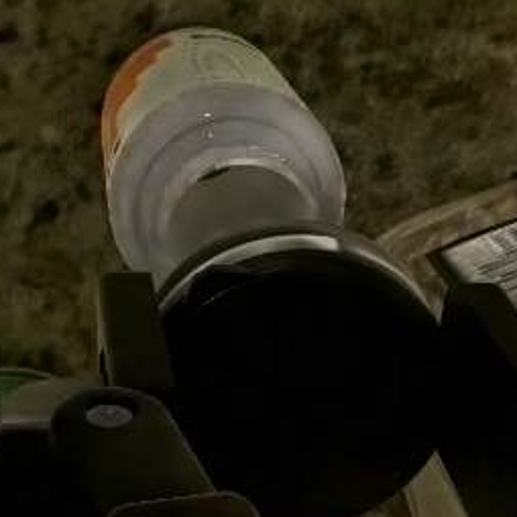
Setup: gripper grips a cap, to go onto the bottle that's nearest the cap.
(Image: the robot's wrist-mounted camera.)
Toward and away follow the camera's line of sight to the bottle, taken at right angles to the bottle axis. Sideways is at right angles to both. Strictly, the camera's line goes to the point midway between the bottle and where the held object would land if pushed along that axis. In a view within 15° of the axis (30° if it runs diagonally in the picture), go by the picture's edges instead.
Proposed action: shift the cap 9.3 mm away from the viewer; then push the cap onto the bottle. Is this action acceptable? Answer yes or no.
No. Swing the cap's tail end 3° to the right and 4° toward the viewer, pivoting on its leading end. Then make that move, and guide it straight on.

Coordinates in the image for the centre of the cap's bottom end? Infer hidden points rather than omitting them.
[282, 355]

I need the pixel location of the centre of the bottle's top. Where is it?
[240, 238]

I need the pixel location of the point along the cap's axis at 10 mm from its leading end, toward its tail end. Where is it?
[292, 391]

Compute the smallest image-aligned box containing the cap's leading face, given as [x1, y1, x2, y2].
[136, 218, 431, 478]

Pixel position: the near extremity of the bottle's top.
[211, 164]

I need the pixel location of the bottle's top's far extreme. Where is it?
[267, 308]

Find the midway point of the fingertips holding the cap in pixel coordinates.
[285, 347]

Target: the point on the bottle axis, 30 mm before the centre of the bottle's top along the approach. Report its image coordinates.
[261, 291]

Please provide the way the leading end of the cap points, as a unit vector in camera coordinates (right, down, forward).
[0.02, -0.47, 0.88]

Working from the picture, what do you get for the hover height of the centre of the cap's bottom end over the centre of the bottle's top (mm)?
78.0

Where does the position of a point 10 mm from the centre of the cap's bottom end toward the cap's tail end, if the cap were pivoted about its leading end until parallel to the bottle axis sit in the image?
[294, 385]

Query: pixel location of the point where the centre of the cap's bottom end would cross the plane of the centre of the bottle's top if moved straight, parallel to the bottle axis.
[221, 196]
